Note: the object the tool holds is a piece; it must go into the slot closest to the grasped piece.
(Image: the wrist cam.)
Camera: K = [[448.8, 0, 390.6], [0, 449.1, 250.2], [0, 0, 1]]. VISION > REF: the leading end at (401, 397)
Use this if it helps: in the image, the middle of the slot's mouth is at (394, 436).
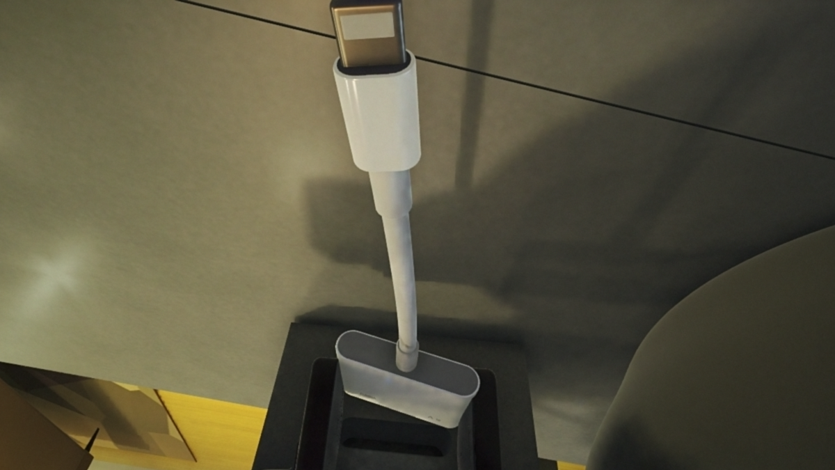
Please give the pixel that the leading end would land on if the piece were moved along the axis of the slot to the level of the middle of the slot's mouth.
(396, 427)
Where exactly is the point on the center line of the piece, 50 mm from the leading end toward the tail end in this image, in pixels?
(414, 313)
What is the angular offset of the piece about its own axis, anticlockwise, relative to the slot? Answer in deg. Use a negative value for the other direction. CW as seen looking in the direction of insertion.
-13
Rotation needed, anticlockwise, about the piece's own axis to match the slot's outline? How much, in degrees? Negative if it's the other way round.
13
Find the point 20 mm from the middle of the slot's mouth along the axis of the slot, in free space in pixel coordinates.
(398, 414)
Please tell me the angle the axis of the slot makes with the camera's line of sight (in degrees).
19°
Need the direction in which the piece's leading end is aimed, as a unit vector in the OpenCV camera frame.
[-0.04, 0.61, 0.79]
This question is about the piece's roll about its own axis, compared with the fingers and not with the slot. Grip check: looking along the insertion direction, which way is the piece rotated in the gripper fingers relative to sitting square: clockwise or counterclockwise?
Clockwise
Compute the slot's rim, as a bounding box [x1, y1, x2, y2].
[337, 417, 452, 457]
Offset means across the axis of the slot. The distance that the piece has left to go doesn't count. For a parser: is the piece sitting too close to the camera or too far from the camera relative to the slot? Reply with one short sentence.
It is too far from the camera.
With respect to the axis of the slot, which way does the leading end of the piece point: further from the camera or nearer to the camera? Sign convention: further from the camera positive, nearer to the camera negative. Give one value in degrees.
3
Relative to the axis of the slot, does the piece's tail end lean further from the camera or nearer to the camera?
Nearer
